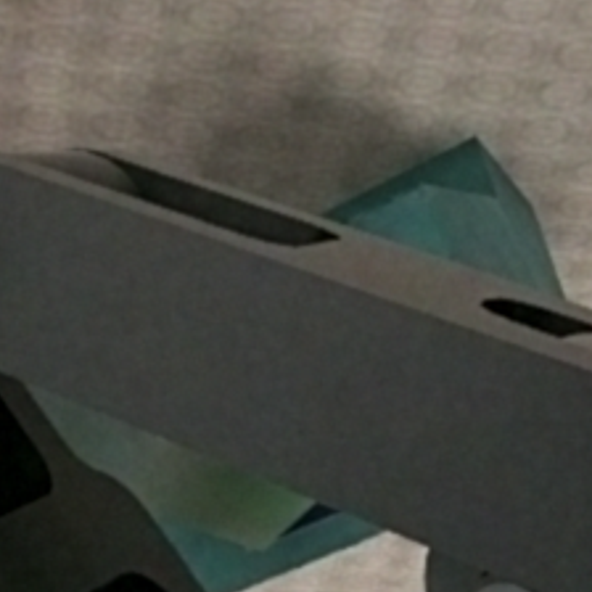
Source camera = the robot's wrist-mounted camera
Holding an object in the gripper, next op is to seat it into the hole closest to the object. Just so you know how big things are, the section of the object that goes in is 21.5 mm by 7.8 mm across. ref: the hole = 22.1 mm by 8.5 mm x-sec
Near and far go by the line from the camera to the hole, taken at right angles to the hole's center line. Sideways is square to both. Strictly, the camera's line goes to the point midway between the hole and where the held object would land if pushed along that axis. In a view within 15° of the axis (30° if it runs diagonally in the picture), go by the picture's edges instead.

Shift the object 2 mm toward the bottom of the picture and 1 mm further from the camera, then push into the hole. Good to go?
Not yet. Tilt the object's rear end 22° toward the bottom of the picture and 11° nearer to the camera, pivoting on its leading end. Roll it 18° clockwise, as seen from its rear end. Then make that move, and guide it straight in.

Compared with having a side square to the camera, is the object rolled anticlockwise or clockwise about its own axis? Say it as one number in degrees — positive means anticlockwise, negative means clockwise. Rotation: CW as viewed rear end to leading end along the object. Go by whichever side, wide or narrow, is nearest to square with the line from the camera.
-32
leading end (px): [305, 476]
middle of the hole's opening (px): [311, 488]
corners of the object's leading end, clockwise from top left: [237, 507], [348, 401], [378, 444], [263, 551]
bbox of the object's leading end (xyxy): [237, 401, 378, 551]
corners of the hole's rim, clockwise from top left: [227, 490], [371, 426], [399, 487], [252, 549]
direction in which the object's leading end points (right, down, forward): [0.71, 0.32, 0.63]
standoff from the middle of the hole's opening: 3 mm
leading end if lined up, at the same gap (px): [304, 490]
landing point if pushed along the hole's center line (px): [312, 474]
